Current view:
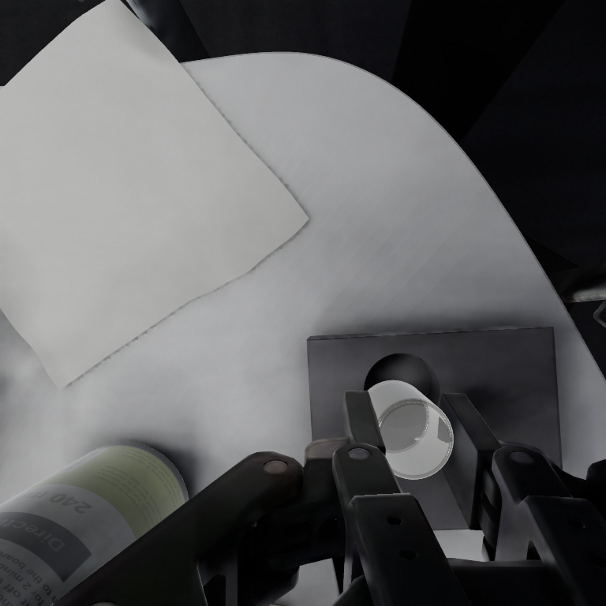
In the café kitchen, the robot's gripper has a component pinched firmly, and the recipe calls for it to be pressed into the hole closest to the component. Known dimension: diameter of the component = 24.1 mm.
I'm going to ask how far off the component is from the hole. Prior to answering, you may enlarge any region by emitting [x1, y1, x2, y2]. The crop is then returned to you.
[300, 310, 500, 510]
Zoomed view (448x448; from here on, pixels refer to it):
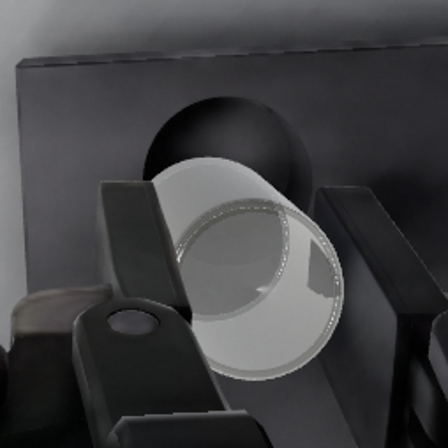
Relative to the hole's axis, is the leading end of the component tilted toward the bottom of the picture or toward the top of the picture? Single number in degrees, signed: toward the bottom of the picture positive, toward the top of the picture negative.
0
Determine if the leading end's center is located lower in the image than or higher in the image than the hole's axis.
Lower
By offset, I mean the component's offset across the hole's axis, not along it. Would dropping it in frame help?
No
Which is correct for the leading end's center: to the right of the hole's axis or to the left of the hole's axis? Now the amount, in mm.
3 mm left
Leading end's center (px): [208, 239]
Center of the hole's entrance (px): [227, 181]
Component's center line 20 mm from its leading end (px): [232, 266]
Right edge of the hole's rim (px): [312, 181]
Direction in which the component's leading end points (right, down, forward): [0.00, 0.02, 1.00]
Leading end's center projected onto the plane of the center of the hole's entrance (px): [206, 236]
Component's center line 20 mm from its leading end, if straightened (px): [223, 267]
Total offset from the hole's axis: 9 mm
